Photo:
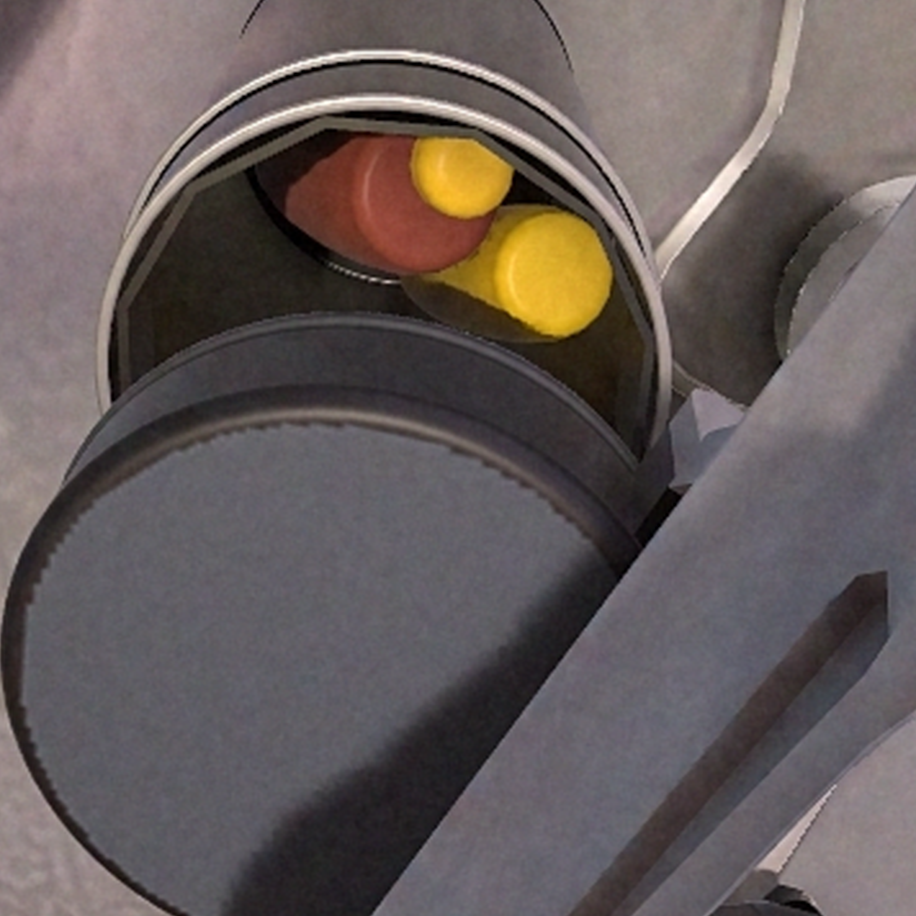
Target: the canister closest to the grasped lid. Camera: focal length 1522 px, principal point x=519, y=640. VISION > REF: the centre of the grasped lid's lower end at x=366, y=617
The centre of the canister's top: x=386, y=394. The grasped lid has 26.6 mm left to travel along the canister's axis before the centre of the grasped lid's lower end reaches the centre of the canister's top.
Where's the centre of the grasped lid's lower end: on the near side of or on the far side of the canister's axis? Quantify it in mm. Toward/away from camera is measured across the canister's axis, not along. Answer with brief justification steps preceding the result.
Leading end at x=366, y=617, canister at x=386, y=394
Gap along the axis ≈ 26.6 mm
Pushed straight on, it lands at x=371, y=525
Its miss has a component of 131.9 px to the far side
Scale that way ≈ 6.46 px/mm
Offset = 131.9 / 6.46 = 20.4 mm
Answer: 20.4 mm to the far side

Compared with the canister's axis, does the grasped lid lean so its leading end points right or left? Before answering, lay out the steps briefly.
Leading end at x=366, y=617
20 mm back along its center line: x=345, y=702
If it were straight, that would be at x=360, y=701
The difference has a component of 15.5 px left
At about 8.44 px/mm, that's 15.5 / 8.44 = 1.8 mm
Its back end leans asin(1.8 / 20) = 5° that way, so its leading end points right
Answer: Right

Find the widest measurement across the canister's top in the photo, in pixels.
583

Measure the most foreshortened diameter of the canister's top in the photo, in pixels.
539

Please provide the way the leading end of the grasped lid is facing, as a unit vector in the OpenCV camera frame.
[0.04, -0.52, 0.85]

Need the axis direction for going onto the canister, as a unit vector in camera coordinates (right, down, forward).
[-0.06, -0.52, 0.85]

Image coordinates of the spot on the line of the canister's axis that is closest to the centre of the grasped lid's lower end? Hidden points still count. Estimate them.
x=382, y=475
